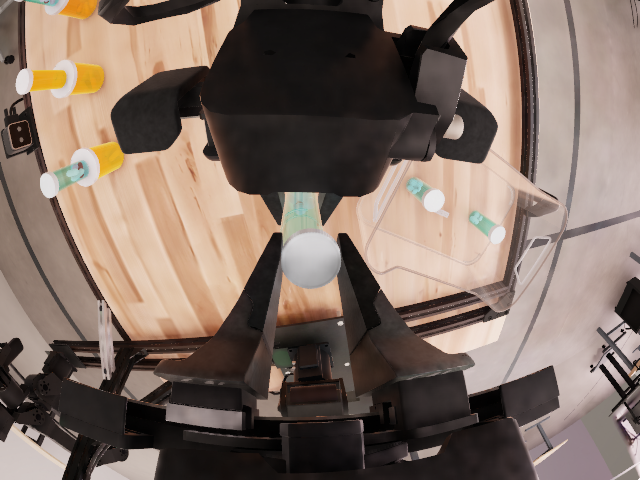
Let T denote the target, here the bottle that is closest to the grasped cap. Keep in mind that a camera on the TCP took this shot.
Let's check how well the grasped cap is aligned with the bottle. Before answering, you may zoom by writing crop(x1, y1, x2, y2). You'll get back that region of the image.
crop(260, 200, 360, 300)
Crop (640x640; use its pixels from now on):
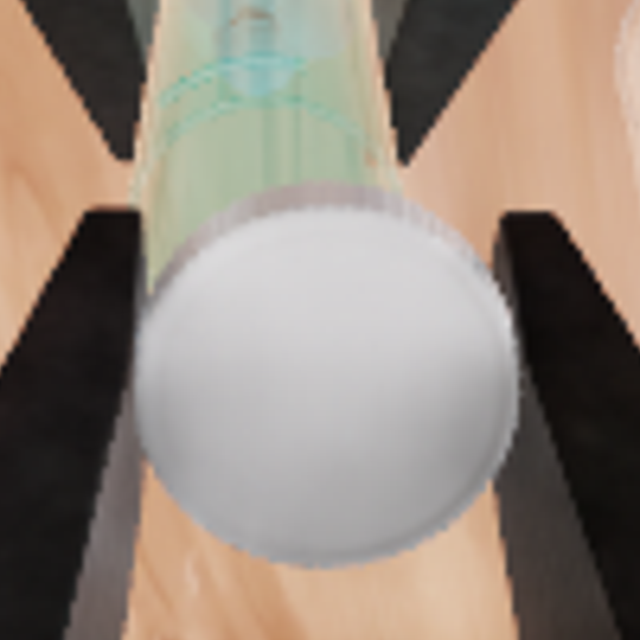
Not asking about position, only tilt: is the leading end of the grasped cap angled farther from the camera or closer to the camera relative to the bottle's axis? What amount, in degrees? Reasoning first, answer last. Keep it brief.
If it were straight, the grasped cap would be seen about 30° from end-on
It's seen about 20° from end-on
Its back end leans 30 - 20 = 10° closer to the camera, so its leading end points farther from the camera
Answer: 10° farther
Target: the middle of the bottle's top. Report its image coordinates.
x=266, y=228
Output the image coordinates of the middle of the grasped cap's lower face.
x=324, y=362
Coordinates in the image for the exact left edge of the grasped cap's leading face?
x=135, y=372
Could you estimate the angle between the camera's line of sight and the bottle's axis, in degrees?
26
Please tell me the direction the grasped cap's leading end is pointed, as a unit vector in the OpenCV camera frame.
[-0.06, -0.29, 0.96]
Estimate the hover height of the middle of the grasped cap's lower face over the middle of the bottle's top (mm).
22.4
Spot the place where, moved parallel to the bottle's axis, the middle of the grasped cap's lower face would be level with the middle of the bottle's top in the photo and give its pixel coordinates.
x=312, y=221
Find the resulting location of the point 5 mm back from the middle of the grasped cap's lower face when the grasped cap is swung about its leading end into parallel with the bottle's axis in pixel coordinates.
x=327, y=399
